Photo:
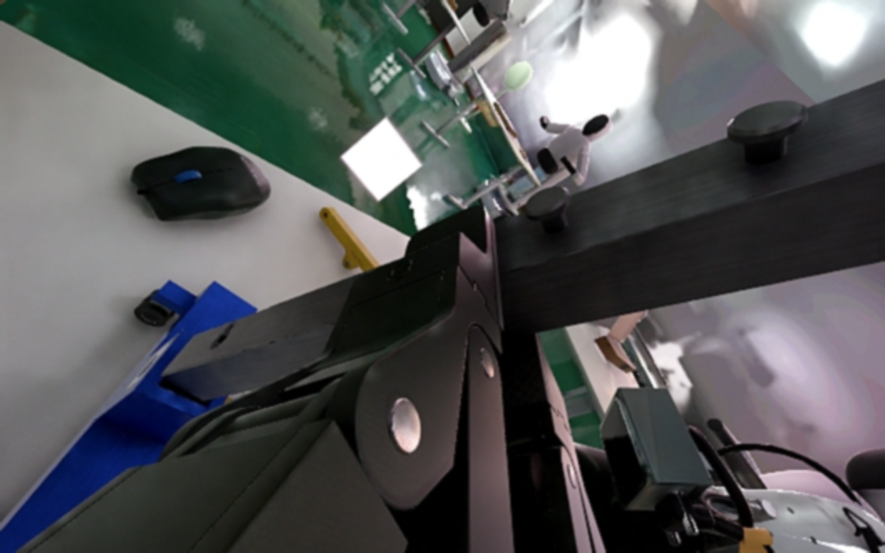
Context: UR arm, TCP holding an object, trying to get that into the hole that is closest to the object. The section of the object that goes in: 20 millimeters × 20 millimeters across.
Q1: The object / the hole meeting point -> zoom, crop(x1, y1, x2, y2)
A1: crop(70, 240, 290, 460)
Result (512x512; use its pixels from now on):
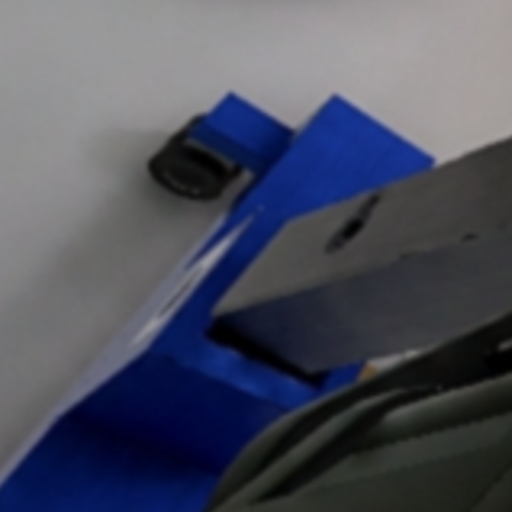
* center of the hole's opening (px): (296, 312)
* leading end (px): (299, 296)
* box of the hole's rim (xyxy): [201, 238, 377, 389]
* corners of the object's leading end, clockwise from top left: (288, 218), (378, 279), (310, 375), (205, 315)
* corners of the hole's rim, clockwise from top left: (276, 238), (377, 292), (317, 389), (201, 335)
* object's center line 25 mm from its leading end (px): (381, 272)
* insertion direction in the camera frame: [-0.78, 0.45, 0.43]
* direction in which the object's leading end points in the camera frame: [-0.85, 0.27, 0.44]
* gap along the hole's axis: 11.3 mm
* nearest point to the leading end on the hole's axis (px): (326, 292)
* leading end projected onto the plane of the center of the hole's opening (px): (270, 316)
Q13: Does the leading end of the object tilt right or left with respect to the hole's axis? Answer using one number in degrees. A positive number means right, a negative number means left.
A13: -8
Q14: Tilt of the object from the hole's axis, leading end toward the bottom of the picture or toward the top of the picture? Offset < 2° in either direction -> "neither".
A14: up
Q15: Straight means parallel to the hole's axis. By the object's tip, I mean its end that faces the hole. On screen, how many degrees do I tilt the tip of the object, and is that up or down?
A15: 7°, down
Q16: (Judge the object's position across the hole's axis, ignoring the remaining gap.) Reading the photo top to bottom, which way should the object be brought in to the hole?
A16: Toward the top
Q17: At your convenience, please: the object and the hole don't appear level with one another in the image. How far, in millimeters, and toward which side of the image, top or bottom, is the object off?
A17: Toward the bottom, 2.5 mm
